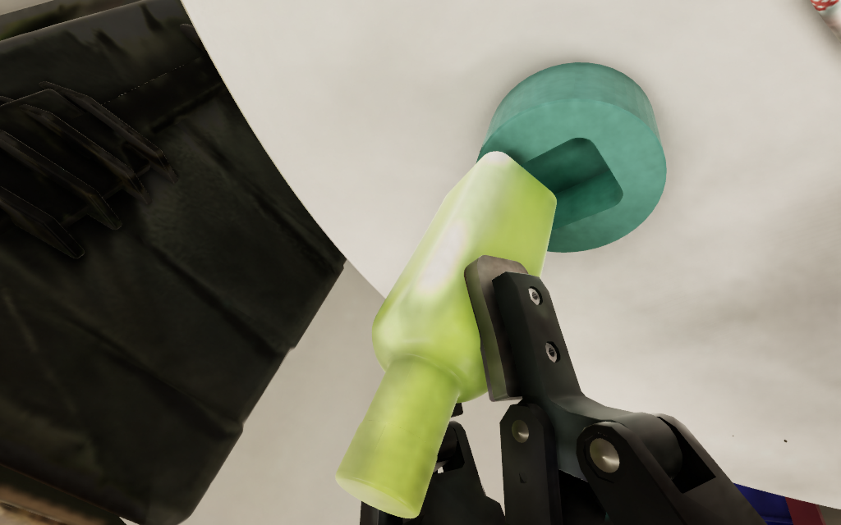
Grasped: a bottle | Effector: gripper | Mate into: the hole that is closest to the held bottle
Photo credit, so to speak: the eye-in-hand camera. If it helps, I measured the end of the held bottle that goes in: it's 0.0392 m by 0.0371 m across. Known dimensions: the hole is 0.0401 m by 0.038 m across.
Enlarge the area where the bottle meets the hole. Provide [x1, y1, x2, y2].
[300, 15, 810, 525]
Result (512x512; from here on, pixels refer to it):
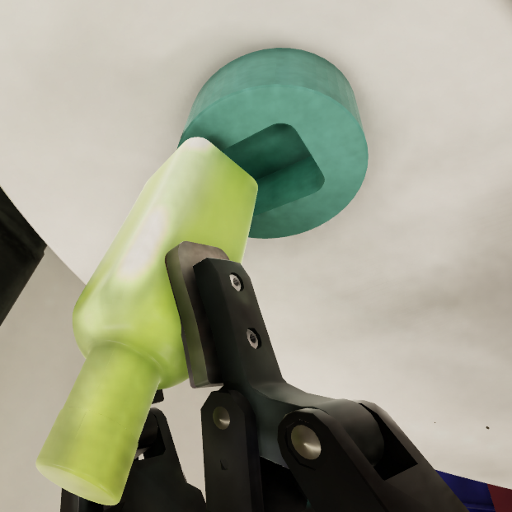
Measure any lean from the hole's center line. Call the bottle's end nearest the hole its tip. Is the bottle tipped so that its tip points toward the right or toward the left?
Its tip points toward the right.
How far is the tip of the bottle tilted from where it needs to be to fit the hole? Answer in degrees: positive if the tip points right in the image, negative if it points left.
+3°
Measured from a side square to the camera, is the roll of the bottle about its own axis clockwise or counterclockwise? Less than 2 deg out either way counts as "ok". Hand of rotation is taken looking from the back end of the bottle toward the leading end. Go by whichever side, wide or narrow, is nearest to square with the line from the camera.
Clockwise
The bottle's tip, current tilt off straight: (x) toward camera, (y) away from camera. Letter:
y
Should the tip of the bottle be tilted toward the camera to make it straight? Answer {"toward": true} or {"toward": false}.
{"toward": true}
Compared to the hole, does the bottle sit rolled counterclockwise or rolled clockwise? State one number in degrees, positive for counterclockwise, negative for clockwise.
16
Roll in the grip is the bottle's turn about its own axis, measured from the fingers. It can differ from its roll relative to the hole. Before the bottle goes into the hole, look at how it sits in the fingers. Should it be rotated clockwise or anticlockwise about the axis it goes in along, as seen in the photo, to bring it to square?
It should be rotated clockwise.
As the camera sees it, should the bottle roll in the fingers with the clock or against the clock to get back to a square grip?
with the clock
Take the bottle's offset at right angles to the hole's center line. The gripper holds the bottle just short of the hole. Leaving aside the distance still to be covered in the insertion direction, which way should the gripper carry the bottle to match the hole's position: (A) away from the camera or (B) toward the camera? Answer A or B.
B
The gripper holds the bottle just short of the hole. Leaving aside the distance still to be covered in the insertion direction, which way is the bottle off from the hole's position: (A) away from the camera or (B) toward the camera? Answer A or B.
A
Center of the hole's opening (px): [262, 174]
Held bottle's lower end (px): [199, 187]
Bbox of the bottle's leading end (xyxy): [140, 127, 266, 234]
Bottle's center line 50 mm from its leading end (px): [168, 268]
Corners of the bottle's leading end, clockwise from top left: [196, 127], [266, 187], [201, 234], [140, 187]
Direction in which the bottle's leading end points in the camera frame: [0.35, -0.66, 0.66]
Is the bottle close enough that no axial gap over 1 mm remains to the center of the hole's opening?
No
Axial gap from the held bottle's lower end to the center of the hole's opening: 12.1 mm
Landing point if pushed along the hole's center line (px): [203, 171]
